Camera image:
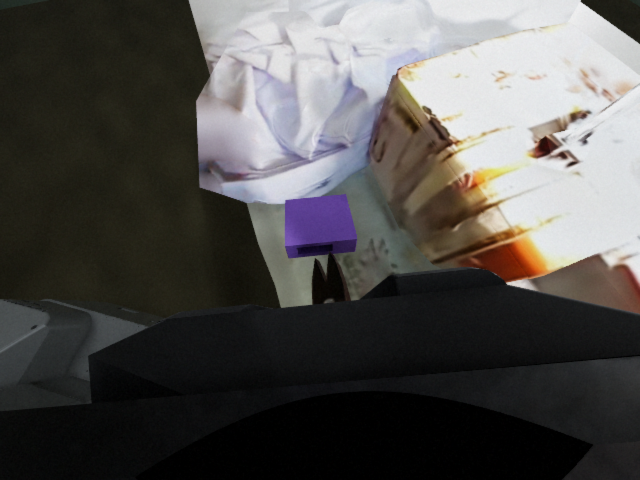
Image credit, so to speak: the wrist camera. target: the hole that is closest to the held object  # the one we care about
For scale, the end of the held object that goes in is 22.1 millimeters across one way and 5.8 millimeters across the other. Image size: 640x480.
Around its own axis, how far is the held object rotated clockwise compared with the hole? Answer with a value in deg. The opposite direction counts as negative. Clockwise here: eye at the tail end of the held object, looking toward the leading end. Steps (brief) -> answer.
Across its leading end, its midline runs from (316, 259) to (331, 252)
Matched to the hole, that would run from (315, 256) to (333, 254)
So it's rolled about 30° anticlockwise
Final answer: -30
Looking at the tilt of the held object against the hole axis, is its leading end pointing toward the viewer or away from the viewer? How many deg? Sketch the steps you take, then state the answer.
Leading end at (324, 255)
30 mm back along its center line: (330, 298)
If it were straight, that would be at (329, 298)
The difference has a component of 0.1 px toward the viewer
At about 0.67 px/mm, that's 0.1 / 0.67 = 0.1 mm
Its tail end leans asin(0.1 / 30) = 0° that way
Final answer: 0°
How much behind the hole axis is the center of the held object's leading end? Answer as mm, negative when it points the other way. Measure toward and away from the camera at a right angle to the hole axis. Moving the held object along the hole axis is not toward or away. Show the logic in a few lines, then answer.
Leading end at (324, 255), hole at (315, 249)
Gap along the axis ≈ 3.7 mm
Pushed straight in, it lands at (323, 251)
Its miss has a component of 2.9 px away from the viewer
Scale that way ≈ 0.85 px/mm
Offset = 2.9 / 0.85 = 3.4 mm
Final answer: 3.4
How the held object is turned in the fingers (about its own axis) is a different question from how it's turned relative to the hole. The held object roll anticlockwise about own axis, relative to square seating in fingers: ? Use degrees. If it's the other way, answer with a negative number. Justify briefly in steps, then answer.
Across its leading end, its midline runs from (316, 259) to (331, 252)
Square in the fingers, that would run from (315, 257) to (333, 254)
So it's rolled about 27° anticlockwise
Final answer: 27
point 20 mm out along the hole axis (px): (317, 276)
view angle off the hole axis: 55°
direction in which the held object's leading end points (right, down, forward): [-0.10, -0.78, 0.62]
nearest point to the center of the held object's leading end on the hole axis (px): (315, 254)
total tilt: 0°
